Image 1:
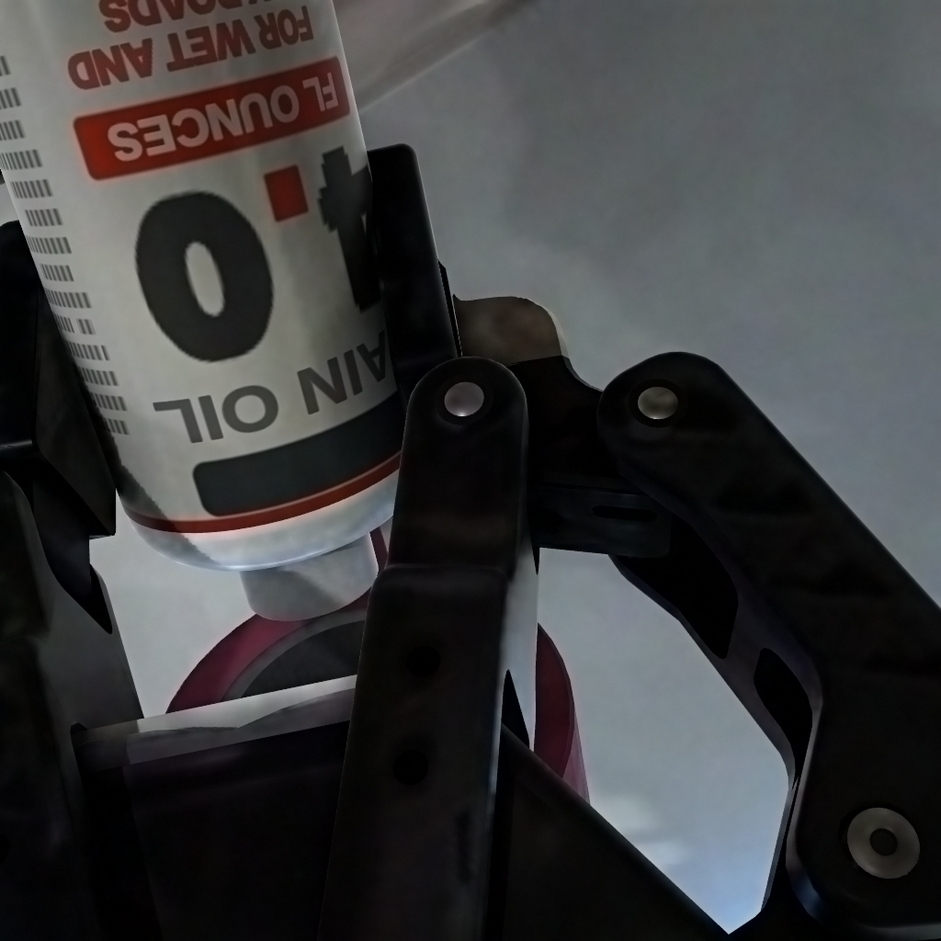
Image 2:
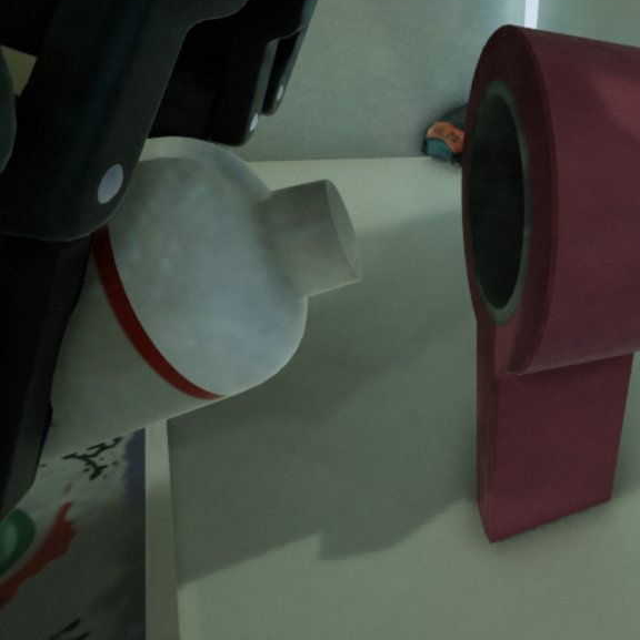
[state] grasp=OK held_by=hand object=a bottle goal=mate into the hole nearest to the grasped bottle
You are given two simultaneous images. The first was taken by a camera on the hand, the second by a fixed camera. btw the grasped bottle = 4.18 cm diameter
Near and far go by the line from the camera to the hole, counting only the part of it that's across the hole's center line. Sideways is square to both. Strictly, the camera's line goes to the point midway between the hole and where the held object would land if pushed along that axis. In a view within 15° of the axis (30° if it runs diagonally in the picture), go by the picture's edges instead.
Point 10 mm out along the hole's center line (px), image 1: (343, 681)

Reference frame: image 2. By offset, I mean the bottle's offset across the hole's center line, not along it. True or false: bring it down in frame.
False
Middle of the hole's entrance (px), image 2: (490, 202)
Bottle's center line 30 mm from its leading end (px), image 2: (135, 285)
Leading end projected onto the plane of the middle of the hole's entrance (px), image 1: (355, 699)

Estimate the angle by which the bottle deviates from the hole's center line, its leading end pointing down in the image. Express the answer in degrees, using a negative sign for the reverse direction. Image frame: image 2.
-15

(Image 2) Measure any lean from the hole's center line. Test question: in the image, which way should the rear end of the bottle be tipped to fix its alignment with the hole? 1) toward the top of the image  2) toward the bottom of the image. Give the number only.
1
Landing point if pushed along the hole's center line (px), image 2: (489, 224)

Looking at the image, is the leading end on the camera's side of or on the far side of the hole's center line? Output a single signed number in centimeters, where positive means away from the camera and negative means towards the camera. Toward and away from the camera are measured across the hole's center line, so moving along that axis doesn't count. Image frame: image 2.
0.1

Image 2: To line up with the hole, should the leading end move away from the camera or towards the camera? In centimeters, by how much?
Towards, 0.1 cm

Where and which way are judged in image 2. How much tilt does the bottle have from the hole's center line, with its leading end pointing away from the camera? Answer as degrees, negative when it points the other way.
-4

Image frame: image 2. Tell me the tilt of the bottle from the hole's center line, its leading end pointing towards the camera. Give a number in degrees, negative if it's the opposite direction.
4
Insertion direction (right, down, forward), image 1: [0.16, 0.76, 0.63]
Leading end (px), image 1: (314, 584)
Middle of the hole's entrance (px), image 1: (358, 722)
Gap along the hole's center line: 2.6 cm
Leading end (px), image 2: (345, 229)
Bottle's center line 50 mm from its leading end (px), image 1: (214, 242)
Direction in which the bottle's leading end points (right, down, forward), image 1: [0.19, 0.89, 0.40]
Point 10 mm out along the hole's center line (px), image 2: (439, 203)
